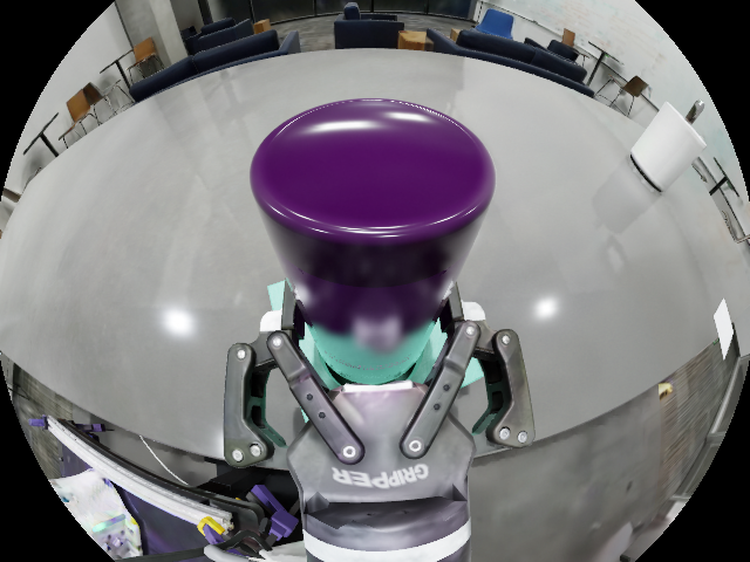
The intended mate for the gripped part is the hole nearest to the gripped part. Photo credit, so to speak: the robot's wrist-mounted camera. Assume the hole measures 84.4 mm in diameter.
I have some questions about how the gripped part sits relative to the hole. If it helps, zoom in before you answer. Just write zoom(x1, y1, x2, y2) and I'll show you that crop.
zoom(170, 20, 540, 390)
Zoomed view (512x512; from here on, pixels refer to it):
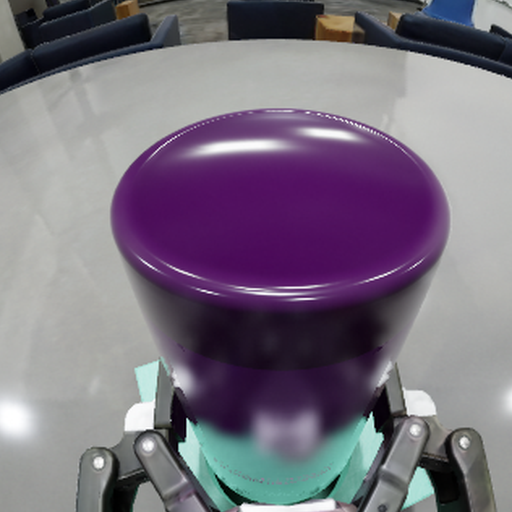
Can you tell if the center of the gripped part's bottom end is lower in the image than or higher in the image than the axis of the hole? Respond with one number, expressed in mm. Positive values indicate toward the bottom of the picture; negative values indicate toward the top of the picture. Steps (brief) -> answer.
Bottom at (277, 430), hole at (278, 445)
Gap along the axis ≈ 5.1 mm
Pushed straight in, it lands at (277, 431)
Its miss has a component of 13.6 px toward the top of the picture
Scale that way ≈ 1.71 px/mm
Offset = 13.6 / 1.71 = 8.0 mm
Final answer: -8.0
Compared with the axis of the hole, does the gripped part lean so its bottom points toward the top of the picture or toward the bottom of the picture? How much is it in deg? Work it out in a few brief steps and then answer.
Bottom at (277, 430)
50 mm back along its center line: (278, 394)
If it were straight, that would be at (278, 403)
The difference has a component of 8.9 px toward the top of the picture
At about 2.21 px/mm, that's 8.9 / 2.21 = 4.0 mm
Its top leans asin(4.0 / 50) = 5° that way, so its bottom points toward the bottom of the picture
Final answer: 5° down
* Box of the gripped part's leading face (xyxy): [203, 364, 351, 504]
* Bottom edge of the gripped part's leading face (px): (277, 504)
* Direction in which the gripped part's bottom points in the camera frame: [-0.02, 0.48, 0.88]
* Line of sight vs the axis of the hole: 11°
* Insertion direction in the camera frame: [-0.02, 0.40, 0.91]
